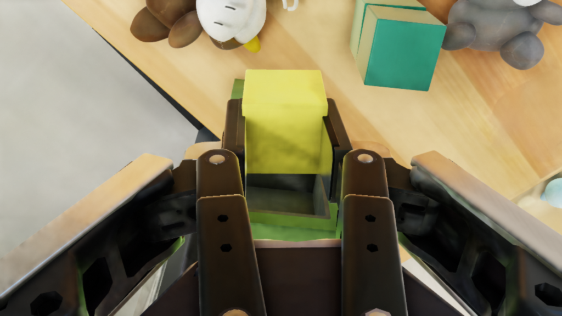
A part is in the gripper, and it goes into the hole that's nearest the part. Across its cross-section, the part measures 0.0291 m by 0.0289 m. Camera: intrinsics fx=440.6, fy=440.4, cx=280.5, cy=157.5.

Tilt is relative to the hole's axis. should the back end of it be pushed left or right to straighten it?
right
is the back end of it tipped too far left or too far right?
left
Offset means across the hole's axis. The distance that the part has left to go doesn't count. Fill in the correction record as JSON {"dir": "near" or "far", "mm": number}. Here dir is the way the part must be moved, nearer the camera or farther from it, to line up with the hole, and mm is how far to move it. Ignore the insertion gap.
{"dir": "near", "mm": 10.5}
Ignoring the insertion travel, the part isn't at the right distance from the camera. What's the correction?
Bring it closer to the camera.
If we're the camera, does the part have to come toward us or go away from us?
toward us
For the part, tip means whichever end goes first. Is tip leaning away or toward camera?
away
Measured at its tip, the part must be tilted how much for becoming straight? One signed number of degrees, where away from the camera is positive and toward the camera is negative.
-4°
